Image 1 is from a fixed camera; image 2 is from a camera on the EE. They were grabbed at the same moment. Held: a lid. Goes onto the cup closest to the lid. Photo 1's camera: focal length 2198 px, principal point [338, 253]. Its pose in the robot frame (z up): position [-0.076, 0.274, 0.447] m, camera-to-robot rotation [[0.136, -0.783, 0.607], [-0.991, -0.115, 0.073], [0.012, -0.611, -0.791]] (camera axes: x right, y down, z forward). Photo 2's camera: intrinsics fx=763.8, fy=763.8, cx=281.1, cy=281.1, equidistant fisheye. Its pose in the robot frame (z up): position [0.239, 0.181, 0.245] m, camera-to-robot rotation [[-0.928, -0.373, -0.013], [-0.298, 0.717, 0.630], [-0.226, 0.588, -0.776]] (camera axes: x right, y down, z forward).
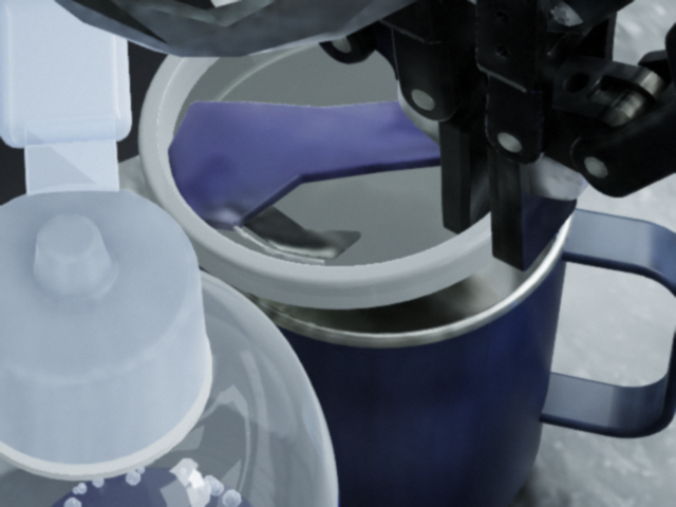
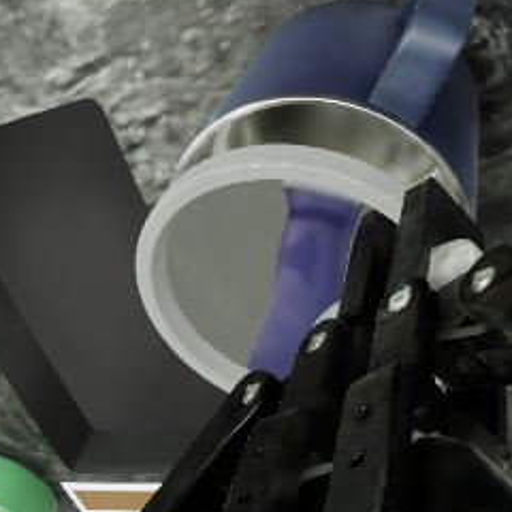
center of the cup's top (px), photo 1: [377, 178]
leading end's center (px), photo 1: [350, 142]
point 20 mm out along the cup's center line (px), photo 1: [380, 118]
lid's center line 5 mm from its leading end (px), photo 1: [348, 127]
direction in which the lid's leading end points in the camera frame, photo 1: [0.07, 0.62, 0.78]
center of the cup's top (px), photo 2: [315, 244]
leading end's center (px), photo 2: [303, 289]
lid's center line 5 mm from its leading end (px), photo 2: [299, 301]
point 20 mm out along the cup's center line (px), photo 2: [300, 287]
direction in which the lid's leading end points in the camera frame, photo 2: [0.25, -0.65, 0.72]
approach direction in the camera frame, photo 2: [0.23, -0.59, 0.78]
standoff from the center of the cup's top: 12.4 mm
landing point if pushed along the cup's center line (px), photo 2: [312, 262]
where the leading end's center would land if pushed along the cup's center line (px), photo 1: [349, 179]

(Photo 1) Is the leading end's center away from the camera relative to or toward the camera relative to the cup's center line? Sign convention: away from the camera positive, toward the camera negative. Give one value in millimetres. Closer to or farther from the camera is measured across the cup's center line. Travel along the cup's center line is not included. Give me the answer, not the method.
-0.6

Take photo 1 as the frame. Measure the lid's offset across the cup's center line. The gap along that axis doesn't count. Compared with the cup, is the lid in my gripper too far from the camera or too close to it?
It's too close to the camera.

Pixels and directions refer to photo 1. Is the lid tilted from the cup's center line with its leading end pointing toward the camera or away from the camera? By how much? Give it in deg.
0°

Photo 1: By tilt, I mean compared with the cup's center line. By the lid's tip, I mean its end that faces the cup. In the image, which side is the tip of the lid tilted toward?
Right

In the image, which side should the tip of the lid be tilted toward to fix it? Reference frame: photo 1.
Left
